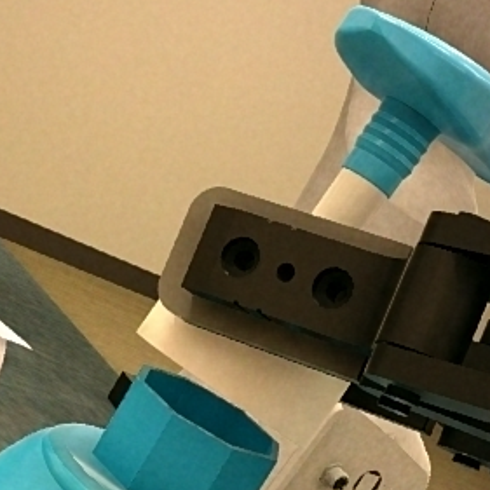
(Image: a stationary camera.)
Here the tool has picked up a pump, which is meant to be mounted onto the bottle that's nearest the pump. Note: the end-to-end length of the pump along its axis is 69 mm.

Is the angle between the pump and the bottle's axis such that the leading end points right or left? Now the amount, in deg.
4° left
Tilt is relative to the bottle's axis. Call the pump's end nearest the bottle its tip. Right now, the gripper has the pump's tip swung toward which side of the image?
Left
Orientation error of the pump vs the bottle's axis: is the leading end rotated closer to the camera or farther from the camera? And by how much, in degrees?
11° closer
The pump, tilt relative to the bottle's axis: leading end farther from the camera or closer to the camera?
Closer
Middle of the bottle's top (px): [209, 411]
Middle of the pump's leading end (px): [220, 390]
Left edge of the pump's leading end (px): [136, 331]
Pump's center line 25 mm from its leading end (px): [304, 270]
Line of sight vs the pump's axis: 88°
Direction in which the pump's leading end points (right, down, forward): [-0.57, 0.82, 0.09]
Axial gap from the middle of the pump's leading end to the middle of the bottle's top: 4.3 mm
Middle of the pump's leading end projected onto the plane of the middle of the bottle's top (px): [208, 411]
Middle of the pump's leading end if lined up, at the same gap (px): [222, 390]
